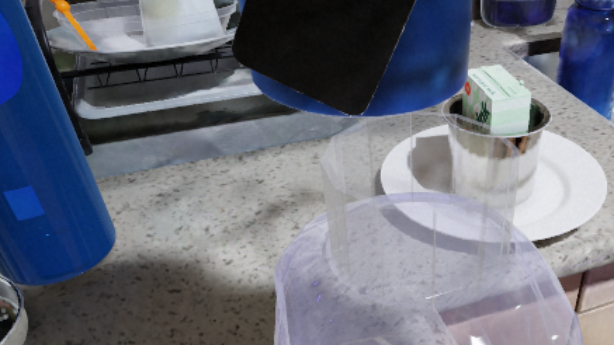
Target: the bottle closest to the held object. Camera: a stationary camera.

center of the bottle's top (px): (421, 154)
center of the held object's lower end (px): (362, 75)
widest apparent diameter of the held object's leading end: 214 px
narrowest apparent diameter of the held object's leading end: 80 px
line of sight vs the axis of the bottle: 60°
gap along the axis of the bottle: 7 mm
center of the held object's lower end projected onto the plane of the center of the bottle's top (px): (364, 108)
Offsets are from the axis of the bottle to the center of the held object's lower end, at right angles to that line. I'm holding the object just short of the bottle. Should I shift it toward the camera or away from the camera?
I should shift it toward the camera.
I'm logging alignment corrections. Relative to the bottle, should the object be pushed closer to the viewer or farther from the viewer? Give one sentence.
It should be pushed closer to the viewer.
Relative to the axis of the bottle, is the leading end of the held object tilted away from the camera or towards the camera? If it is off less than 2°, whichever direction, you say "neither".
neither
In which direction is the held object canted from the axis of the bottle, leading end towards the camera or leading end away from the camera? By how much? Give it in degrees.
towards, 1°
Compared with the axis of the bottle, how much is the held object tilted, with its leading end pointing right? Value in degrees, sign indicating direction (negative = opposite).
-1
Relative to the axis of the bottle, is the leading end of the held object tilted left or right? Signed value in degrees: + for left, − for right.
1
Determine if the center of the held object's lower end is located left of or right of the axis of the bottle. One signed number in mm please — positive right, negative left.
-11
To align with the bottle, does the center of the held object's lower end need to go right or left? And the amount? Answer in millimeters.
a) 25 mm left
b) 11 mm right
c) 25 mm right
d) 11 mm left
b
